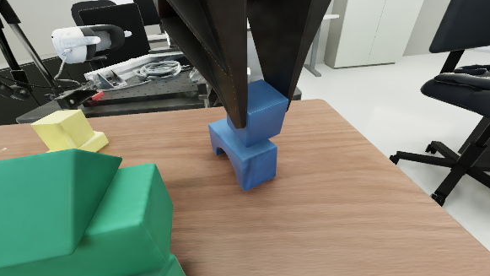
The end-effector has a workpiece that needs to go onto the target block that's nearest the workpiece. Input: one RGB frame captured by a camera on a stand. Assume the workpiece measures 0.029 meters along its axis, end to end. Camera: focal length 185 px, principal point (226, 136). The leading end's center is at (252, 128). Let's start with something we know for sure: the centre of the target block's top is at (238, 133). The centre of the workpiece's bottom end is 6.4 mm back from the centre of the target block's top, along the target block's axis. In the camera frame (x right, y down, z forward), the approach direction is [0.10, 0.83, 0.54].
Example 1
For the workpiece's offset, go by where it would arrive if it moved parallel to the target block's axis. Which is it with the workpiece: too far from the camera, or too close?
Too close to the camera, 5.1 mm.

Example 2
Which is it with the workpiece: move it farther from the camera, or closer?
Move it farther from the camera, 5.1 mm.

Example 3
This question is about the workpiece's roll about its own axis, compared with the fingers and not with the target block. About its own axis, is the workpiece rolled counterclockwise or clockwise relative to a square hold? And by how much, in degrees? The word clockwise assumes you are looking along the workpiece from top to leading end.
1.3 deg counterclockwise

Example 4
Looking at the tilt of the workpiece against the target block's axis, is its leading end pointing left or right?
Left

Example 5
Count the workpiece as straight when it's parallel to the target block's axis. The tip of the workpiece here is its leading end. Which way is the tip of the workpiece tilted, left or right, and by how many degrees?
Left, 5.0 degrees

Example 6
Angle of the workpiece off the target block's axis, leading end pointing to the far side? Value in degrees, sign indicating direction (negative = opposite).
13.7

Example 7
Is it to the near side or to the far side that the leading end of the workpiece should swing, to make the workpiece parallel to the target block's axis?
Near side
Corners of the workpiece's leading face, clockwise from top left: (226, 123), (258, 111), (280, 133), (246, 149)
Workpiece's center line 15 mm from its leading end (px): (254, 112)
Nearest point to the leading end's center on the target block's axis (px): (237, 126)
